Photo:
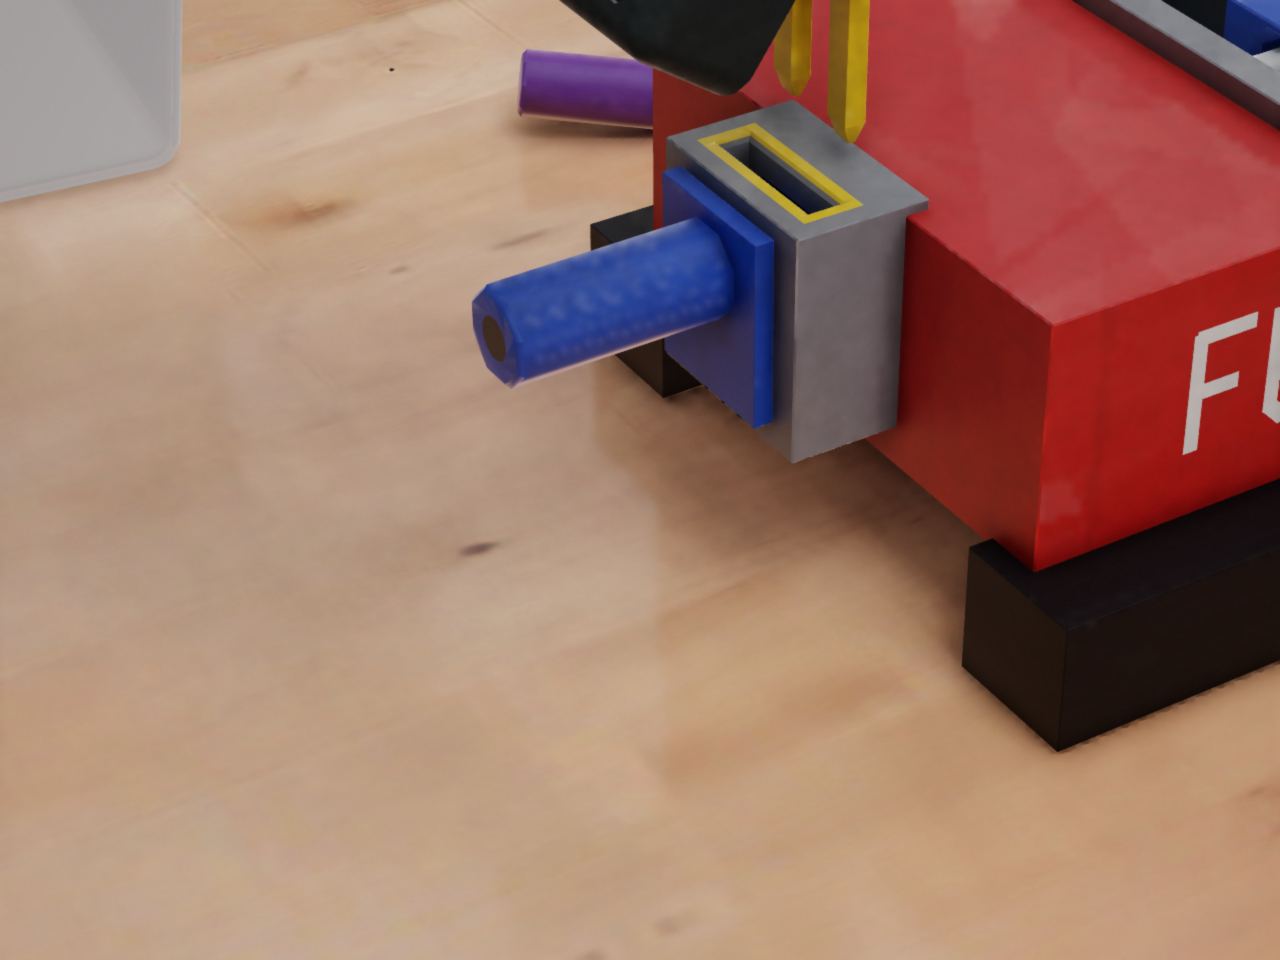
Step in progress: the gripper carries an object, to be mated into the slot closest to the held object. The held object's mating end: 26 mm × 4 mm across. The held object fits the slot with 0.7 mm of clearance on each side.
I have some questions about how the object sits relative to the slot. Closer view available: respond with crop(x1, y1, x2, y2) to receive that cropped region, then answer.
crop(640, 0, 1000, 360)
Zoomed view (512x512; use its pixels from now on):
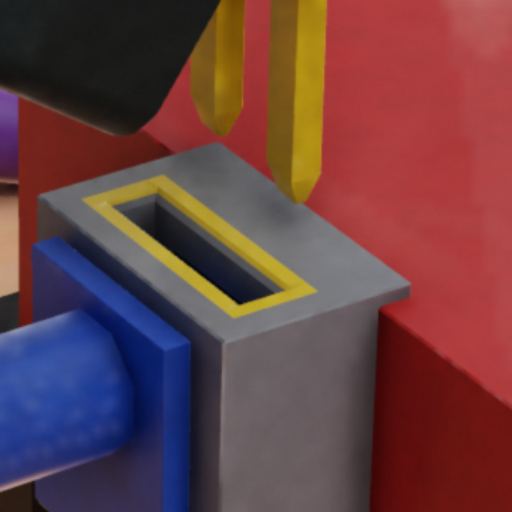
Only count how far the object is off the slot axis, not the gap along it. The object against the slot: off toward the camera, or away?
away
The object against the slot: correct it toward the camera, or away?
toward the camera
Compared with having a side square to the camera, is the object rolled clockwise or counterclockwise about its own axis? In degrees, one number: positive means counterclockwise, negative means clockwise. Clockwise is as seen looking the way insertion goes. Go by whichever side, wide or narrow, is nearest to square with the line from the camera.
30.0
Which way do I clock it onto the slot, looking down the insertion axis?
Counterclockwise
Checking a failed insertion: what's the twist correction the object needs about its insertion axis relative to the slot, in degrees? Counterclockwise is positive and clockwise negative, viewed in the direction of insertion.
4.3°
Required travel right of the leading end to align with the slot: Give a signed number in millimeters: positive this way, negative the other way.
-7
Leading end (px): (253, 162)
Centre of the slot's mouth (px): (197, 244)
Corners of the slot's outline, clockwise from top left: (111, 203), (157, 189), (286, 287), (240, 302)
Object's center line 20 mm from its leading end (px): (257, 15)
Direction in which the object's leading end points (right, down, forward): [0.01, 0.82, 0.57]
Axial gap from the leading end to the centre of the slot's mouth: 3 mm
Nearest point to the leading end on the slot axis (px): (198, 219)
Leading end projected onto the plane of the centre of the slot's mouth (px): (252, 187)
